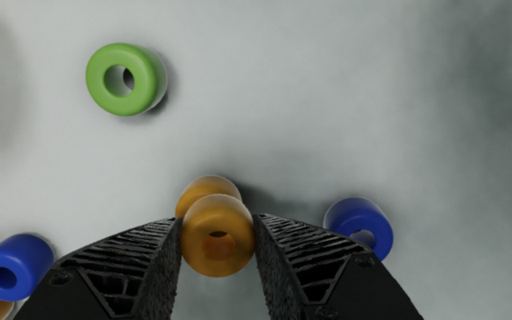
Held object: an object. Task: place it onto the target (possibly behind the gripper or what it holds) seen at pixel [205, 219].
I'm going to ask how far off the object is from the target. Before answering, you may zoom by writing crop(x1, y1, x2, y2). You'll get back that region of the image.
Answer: crop(150, 120, 310, 280)
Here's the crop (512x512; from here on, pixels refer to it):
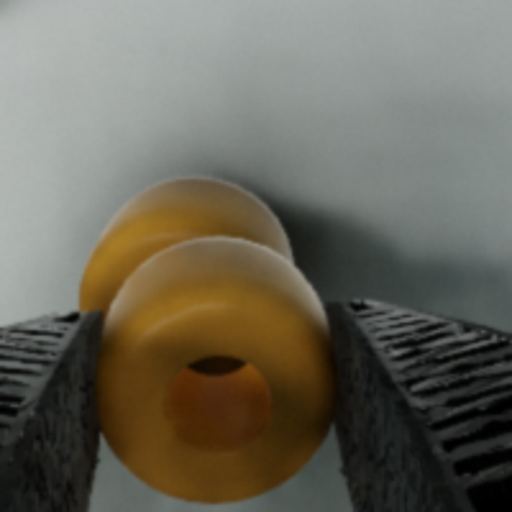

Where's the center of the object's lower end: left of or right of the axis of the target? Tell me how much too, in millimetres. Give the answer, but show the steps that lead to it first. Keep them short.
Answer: Leading end at [216, 332], target at [177, 318]
Gap along the axis ≈ 3.2 mm
Pushed straight on, it lands at [219, 320]
Its miss has a component of 40.3 px right
Scale that way ≈ 7.73 px/mm
Offset = 40.3 / 7.73 = 5.2 mm
Answer: 5.2 mm right

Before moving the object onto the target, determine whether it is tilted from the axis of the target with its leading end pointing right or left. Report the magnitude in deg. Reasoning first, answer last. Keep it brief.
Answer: Leading end at [216, 332]
10 mm back along its center line: [217, 368]
If it were straight, that would be at [203, 370]
The difference has a component of 11.8 px right
At about 8.43 px/mm, that's 11.8 / 8.43 = 1.4 mm
Its back end leans asin(1.4 / 10) = 8° that way, so its leading end points left
Answer: 8° left

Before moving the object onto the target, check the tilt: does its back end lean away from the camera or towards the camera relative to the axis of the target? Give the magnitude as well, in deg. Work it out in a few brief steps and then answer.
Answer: Leading end at [216, 332]
10 mm back along its center line: [217, 368]
If it were straight, that would be at [203, 370]
The difference has a component of 6.2 px towards the camera
At about 7.51 px/mm, that's 6.2 / 7.51 = 0.8 mm
Its back end leans asin(0.8 / 10) = 5° that way, so its leading end points away from the camera
Answer: 5° towards

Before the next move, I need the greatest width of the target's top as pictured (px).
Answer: 200

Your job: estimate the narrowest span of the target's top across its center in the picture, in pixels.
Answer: 179

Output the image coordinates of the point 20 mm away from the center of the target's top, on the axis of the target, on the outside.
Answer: [146, 397]

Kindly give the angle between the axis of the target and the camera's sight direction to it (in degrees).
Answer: 28

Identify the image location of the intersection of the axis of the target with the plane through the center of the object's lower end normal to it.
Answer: [173, 329]

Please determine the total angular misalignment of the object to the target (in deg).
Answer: 9
